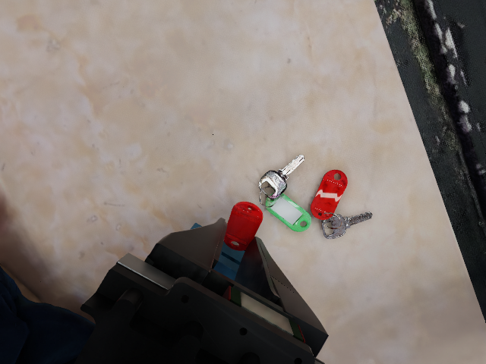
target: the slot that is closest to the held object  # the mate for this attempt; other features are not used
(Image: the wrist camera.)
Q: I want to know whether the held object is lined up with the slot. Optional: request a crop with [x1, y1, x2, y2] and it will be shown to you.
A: [180, 160, 290, 270]
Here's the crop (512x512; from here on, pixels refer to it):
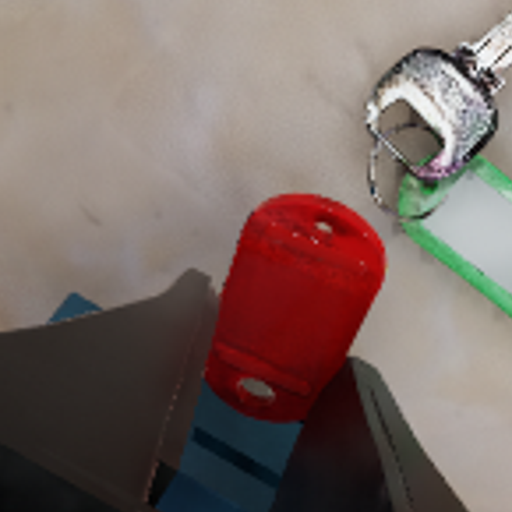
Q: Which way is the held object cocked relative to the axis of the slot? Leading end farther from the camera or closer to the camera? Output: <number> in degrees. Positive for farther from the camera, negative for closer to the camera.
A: +19
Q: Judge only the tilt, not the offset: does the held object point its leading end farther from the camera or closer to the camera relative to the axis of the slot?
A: Farther
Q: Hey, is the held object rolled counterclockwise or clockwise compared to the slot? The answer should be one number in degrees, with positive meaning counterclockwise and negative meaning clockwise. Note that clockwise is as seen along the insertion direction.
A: 0
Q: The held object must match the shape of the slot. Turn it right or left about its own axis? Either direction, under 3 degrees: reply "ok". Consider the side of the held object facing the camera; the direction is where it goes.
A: ok
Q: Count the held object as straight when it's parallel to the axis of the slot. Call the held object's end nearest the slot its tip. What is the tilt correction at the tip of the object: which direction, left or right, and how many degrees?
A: Left, 6°
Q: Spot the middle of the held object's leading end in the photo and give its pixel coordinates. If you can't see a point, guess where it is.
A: (247,410)
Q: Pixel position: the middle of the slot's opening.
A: (252,467)
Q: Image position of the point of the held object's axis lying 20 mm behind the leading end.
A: (279,335)
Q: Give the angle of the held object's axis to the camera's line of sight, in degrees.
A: 38
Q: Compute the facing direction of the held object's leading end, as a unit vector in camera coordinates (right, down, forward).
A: [-0.27, 0.77, 0.58]
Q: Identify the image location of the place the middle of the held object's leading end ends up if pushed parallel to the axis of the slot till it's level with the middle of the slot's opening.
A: (222,449)
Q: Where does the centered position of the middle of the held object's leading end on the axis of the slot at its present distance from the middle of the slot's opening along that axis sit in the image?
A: (278,428)
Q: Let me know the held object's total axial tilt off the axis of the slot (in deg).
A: 20
